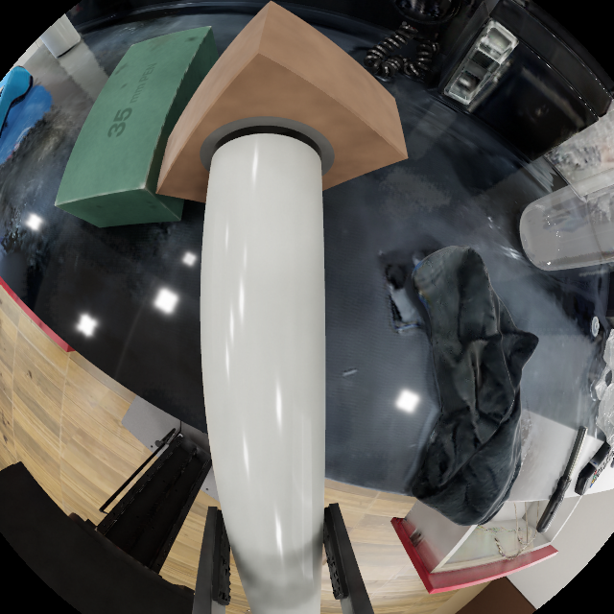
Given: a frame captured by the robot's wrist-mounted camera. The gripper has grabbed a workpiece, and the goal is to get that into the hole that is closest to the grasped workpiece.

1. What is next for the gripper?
It's lined up and straight, so guide it straight in.
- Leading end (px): [266, 165]
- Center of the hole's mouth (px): [266, 160]
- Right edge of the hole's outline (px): [321, 164]
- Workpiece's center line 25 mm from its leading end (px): [263, 222]
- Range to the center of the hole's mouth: 11.0 cm
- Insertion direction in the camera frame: [0.00, -1.00, 0.03]
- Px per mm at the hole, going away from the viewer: 1.3
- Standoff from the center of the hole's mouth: 2 mm
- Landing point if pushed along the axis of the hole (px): [266, 160]
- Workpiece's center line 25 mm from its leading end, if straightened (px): [263, 222]
